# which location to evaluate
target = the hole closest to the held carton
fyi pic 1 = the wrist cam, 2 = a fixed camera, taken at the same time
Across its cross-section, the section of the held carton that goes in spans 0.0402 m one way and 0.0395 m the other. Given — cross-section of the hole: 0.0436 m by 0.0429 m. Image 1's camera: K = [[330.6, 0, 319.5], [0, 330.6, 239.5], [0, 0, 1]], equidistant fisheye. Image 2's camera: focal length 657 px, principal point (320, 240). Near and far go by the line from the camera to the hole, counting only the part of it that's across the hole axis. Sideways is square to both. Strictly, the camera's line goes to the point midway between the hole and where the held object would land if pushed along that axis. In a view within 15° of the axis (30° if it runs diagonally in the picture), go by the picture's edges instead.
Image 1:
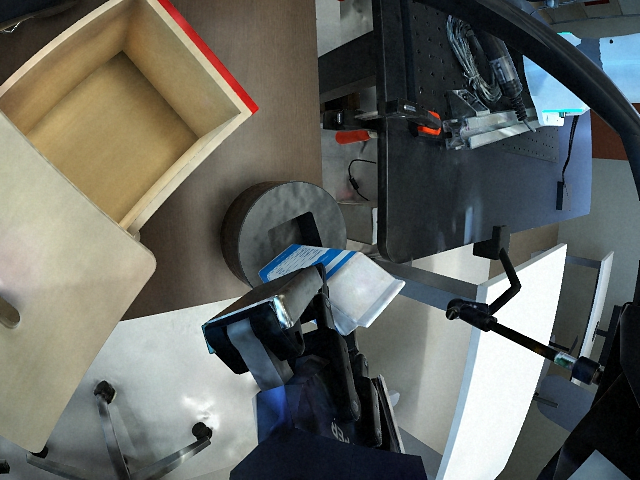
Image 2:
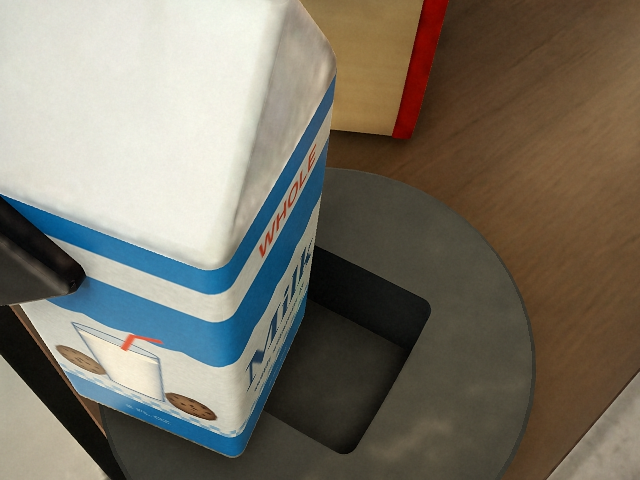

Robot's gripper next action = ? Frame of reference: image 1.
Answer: Tilt the held carton's tail end 6° toward the bottom of the picture, pivoting on its leading end. Roll it 10° clockwise, as seen from its tail end. Move the held carton 27.1 mm toward the top of the picture. Then slide it straight in.
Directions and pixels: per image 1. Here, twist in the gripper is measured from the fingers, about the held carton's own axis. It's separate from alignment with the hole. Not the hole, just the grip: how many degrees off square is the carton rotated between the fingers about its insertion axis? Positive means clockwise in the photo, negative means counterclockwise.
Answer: 2°
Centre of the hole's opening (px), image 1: (297, 244)
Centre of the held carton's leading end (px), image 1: (286, 276)
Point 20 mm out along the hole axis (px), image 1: (310, 248)
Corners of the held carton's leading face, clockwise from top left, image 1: (256, 272), (292, 242), (314, 279), (280, 309)
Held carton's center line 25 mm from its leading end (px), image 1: (304, 281)
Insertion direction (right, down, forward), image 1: [-0.55, -0.15, 0.82]
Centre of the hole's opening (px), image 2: (314, 333)
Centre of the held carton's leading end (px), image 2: (196, 350)
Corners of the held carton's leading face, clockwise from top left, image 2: (159, 255), (307, 311), (239, 463), (72, 394)
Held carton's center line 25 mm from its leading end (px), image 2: (186, 296)
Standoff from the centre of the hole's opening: 4.2 mm
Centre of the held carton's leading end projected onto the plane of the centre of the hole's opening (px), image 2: (199, 358)
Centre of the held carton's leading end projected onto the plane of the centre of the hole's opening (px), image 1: (284, 274)
